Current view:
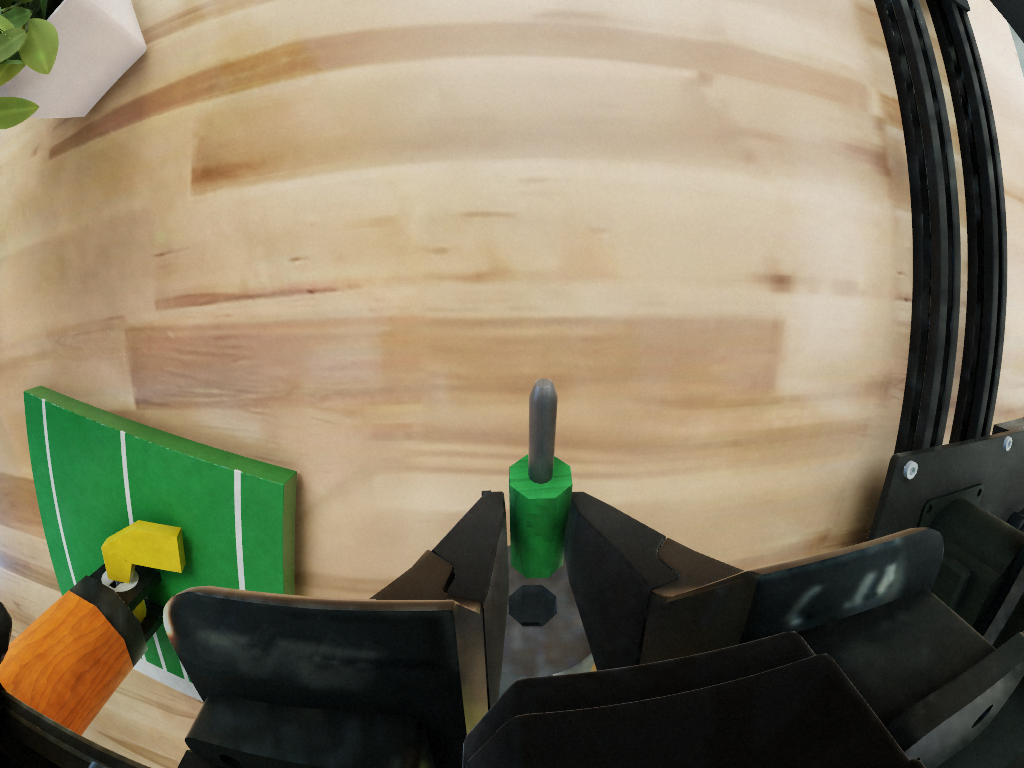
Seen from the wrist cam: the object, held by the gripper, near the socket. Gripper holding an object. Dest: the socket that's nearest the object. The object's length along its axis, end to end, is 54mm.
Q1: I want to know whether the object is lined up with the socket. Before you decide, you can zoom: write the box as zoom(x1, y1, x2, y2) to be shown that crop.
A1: zoom(400, 420, 670, 690)
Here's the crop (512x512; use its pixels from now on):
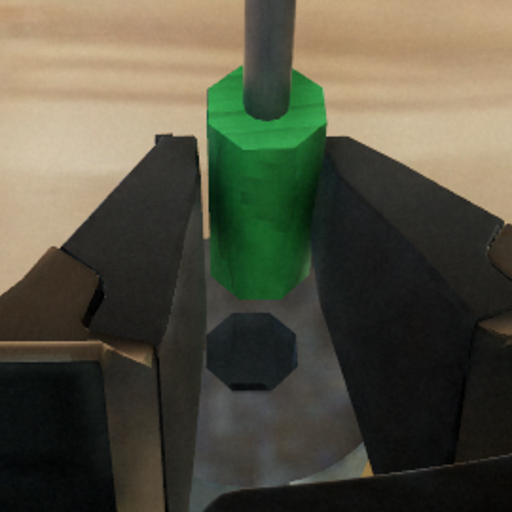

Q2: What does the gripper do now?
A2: It's lined up and straight, so guide it straight in.
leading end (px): (259, 260)
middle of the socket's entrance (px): (251, 351)
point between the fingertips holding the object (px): (259, 172)
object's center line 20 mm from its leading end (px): (263, 166)
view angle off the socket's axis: 26.1°
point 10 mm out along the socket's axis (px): (253, 322)
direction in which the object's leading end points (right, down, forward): [0.01, 0.82, 0.57]
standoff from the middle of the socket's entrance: 28.8 mm
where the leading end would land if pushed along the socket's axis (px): (253, 352)
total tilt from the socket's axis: 1.8°
